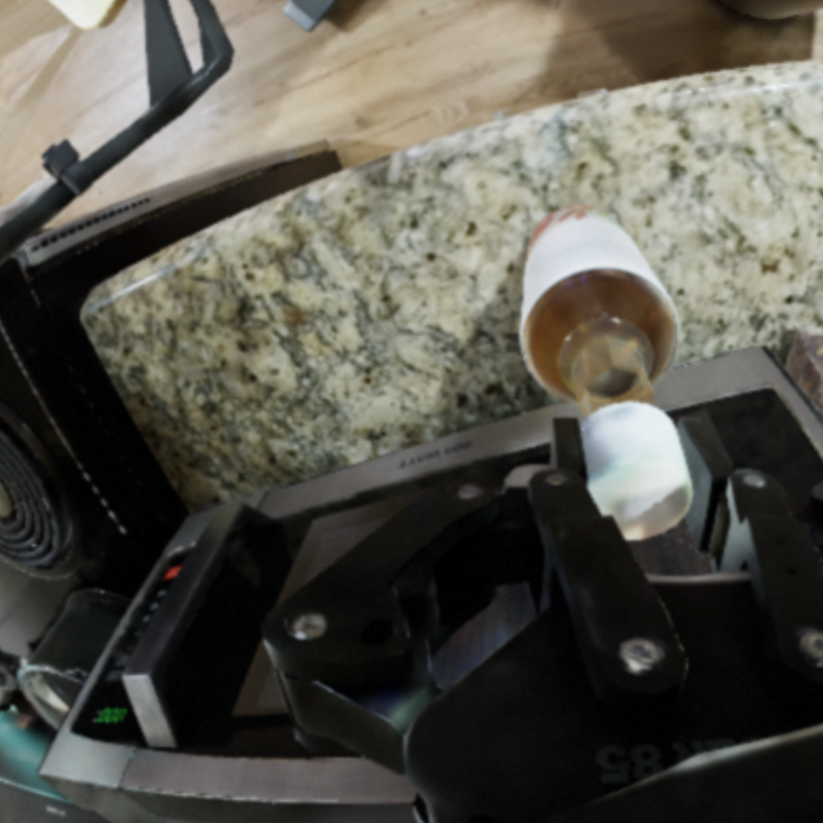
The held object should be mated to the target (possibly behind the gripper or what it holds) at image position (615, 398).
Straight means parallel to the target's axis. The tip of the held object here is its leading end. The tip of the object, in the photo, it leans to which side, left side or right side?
right

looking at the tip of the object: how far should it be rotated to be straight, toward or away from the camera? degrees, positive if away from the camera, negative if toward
+8.1°

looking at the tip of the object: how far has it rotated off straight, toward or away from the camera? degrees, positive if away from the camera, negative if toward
-8.1°
